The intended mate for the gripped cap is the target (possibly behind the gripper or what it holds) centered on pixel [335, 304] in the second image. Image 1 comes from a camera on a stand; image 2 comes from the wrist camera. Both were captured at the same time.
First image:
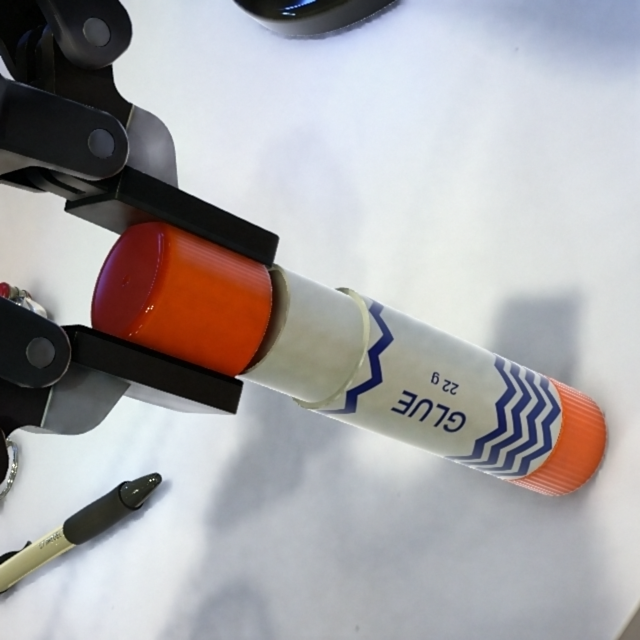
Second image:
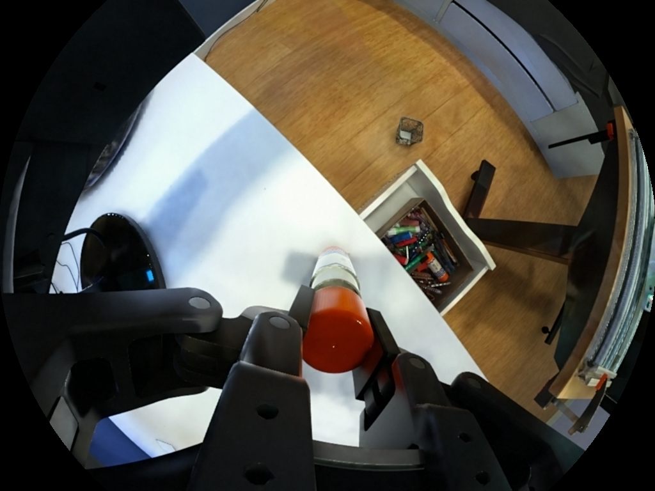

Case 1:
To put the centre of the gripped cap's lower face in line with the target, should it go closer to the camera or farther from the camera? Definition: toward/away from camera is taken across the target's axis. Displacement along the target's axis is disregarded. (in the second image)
Closer

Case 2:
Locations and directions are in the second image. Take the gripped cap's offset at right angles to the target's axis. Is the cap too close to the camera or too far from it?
Too far
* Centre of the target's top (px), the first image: (252, 318)
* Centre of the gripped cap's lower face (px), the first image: (230, 321)
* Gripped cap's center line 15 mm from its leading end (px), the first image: (167, 297)
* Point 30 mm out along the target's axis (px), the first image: (123, 266)
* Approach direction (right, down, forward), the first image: [0.75, 0.31, 0.58]
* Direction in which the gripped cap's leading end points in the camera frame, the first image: [0.75, 0.32, 0.58]
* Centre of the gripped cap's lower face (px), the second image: (334, 315)
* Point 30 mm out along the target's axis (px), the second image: (336, 339)
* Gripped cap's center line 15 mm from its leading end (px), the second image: (334, 332)
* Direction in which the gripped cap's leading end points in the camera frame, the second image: [0.02, -0.13, 0.99]
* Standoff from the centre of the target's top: 0.0021 m
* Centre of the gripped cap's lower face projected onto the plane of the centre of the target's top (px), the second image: (334, 313)
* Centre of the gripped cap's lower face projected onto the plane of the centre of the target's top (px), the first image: (238, 325)
